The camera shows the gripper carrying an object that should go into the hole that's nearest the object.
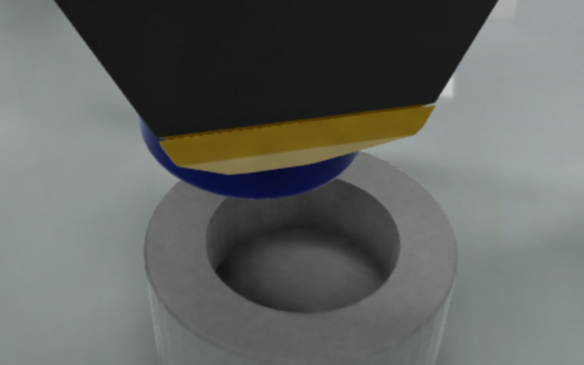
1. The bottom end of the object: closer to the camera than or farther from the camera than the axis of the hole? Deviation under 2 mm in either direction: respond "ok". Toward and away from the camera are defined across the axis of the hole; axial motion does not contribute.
Closer
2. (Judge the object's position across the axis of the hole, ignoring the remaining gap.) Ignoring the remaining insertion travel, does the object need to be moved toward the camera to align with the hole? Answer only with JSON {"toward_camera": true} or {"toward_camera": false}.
{"toward_camera": false}
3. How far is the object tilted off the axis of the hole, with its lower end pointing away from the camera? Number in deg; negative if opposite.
1
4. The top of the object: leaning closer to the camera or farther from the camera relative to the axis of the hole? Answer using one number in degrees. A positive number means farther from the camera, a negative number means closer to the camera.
-1
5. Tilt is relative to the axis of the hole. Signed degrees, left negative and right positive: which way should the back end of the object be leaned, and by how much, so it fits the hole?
-3°
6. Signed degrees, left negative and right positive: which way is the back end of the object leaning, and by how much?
+3°
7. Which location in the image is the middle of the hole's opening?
x=303, y=237
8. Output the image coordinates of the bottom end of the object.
x=253, y=129
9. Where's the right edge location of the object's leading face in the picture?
x=361, y=135
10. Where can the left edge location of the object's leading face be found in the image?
x=142, y=122
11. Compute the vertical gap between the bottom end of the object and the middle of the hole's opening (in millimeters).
33
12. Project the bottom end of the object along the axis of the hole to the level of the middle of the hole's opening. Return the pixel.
x=255, y=244
